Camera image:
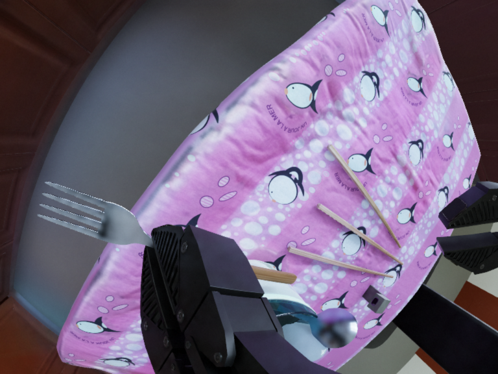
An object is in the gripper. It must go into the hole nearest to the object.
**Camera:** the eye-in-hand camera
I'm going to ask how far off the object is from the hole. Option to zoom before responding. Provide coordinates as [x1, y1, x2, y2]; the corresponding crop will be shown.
[250, 194, 430, 374]
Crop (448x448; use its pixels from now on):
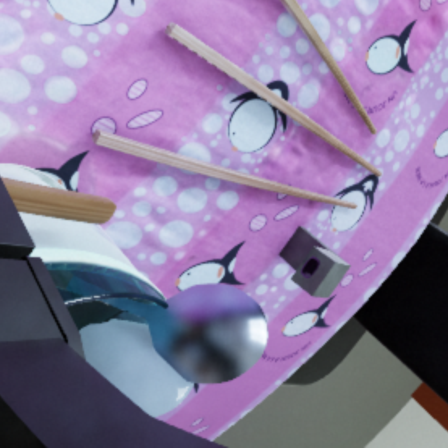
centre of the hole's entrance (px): x=310, y=267
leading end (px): x=109, y=212
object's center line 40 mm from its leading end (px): x=34, y=198
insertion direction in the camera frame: [0.78, 0.46, 0.43]
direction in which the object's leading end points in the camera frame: [0.75, 0.39, 0.54]
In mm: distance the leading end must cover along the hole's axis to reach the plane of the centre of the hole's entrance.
Can't tell exactly from this far: roughly 176 to 215 mm. A closer look would settle it.
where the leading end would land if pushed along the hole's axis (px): x=313, y=267
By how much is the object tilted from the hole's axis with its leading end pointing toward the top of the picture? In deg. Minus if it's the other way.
5.1
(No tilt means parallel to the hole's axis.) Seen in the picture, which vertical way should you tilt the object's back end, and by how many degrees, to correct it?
Up, 5.1°
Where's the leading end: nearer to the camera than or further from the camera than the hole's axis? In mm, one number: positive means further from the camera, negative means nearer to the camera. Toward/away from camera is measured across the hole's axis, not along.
-2.2
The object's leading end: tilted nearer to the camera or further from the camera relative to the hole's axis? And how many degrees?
further, 6.3°
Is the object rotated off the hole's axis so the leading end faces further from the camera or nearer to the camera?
further
